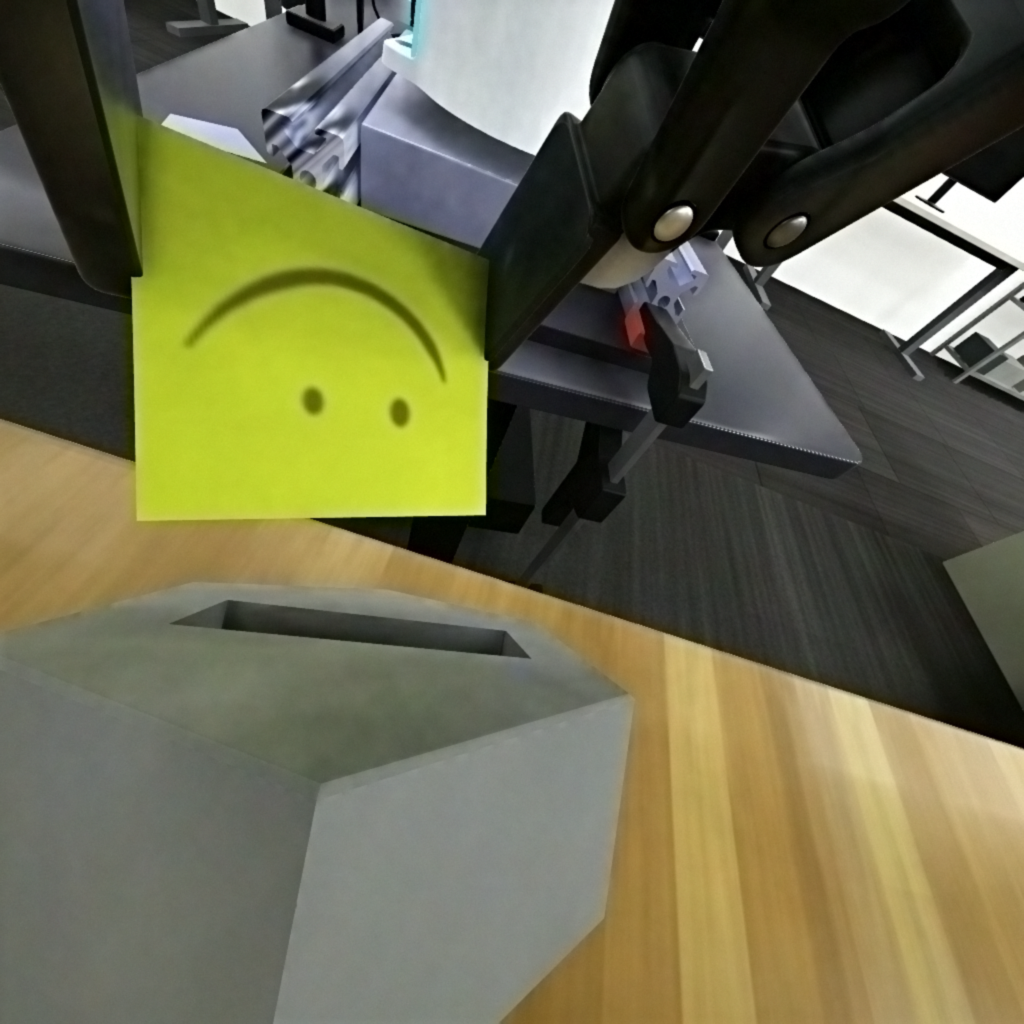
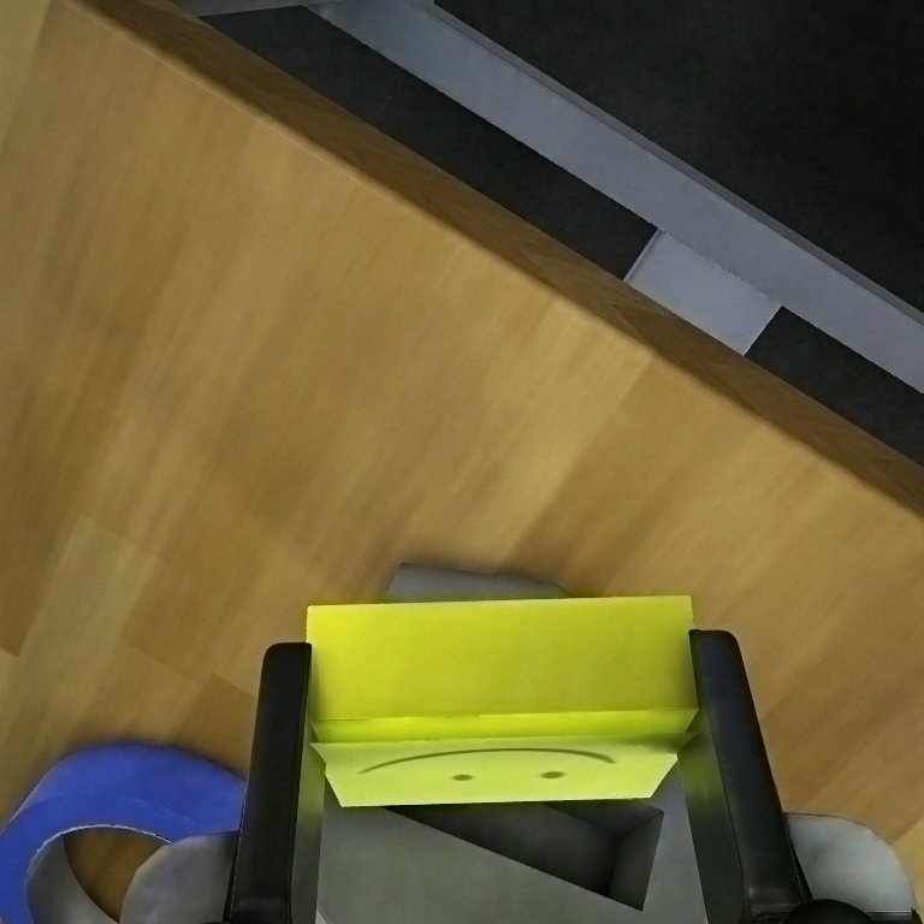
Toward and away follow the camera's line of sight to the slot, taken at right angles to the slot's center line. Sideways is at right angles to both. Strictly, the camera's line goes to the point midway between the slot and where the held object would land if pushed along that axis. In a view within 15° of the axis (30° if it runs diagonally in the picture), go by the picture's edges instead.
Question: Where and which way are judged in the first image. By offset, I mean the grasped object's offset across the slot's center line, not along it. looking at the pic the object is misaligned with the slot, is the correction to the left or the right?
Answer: to the right
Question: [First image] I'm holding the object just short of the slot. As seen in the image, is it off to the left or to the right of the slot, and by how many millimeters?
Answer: To the left, 9.3 mm
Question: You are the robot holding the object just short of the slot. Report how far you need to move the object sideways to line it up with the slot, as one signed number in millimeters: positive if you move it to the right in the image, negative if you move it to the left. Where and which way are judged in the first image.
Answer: +9.3 mm
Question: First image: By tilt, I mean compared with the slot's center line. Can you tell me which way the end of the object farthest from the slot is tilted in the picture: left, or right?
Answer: Left
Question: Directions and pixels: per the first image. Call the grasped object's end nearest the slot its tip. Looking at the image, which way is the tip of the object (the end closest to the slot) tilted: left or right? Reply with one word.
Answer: right
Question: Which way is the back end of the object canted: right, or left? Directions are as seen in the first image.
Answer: It's canted left.
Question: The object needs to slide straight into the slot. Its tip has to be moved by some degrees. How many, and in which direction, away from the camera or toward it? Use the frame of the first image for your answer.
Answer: 2.3 degrees, toward the camera.
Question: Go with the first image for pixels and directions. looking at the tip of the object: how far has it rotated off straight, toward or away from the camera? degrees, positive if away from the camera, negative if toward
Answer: +2.3°
